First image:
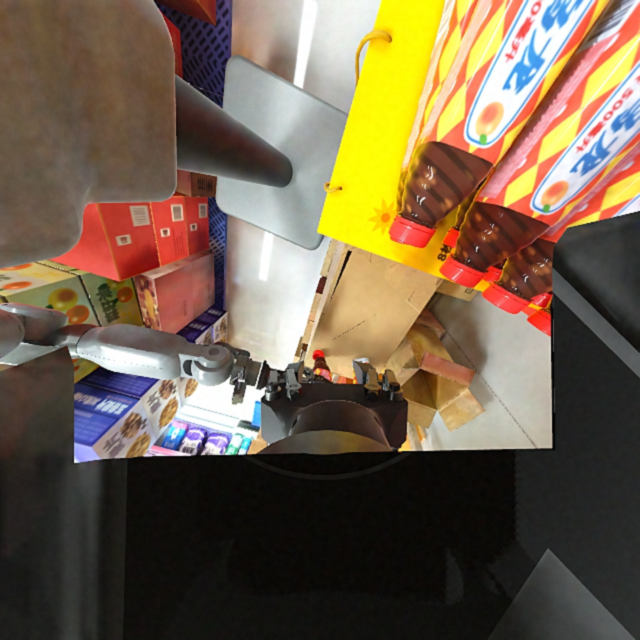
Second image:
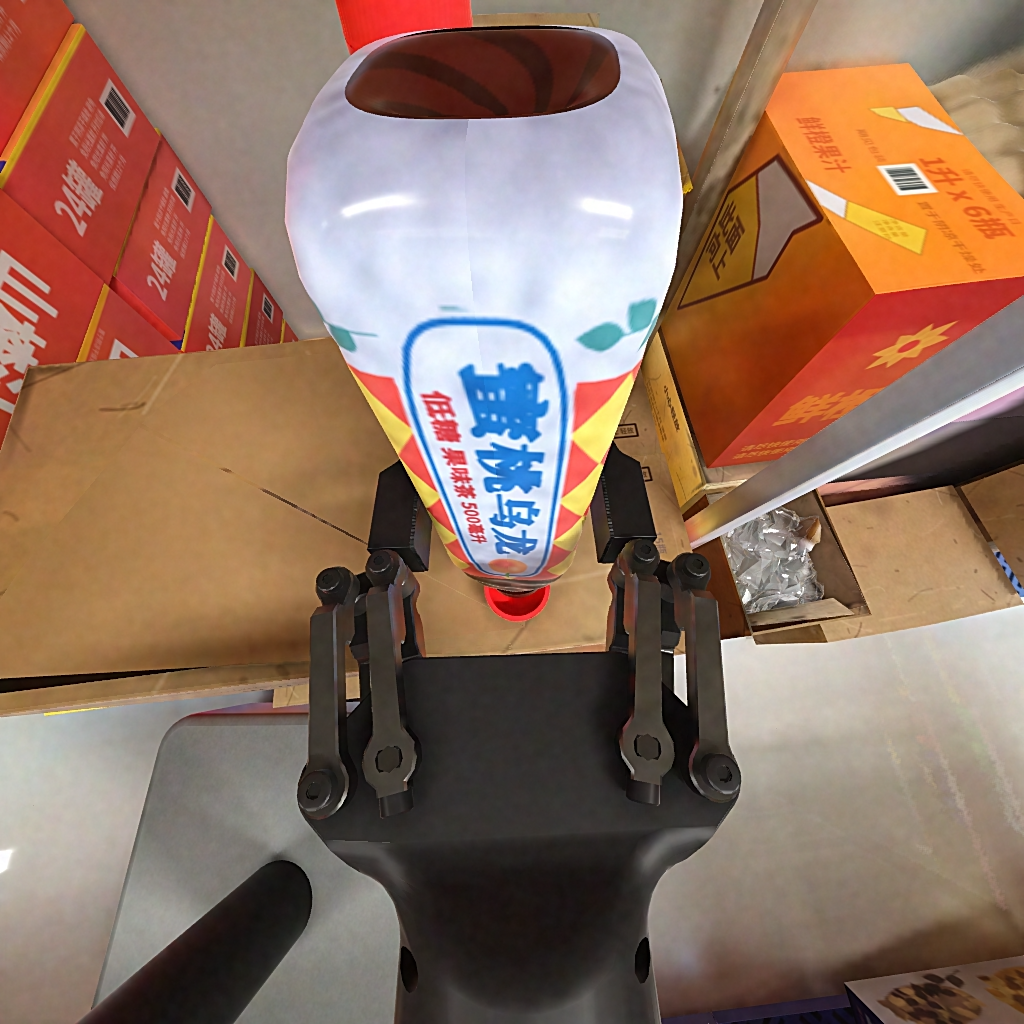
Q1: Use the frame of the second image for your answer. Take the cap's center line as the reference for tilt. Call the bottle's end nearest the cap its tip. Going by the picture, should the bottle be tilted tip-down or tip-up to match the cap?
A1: tip-up
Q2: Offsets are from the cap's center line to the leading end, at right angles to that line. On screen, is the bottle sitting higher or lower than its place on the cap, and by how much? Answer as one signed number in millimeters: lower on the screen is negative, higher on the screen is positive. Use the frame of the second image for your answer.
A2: +8.7 mm
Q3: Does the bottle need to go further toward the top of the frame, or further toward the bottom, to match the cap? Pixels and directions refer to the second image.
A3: Further toward the bottom
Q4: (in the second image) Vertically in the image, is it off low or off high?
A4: High
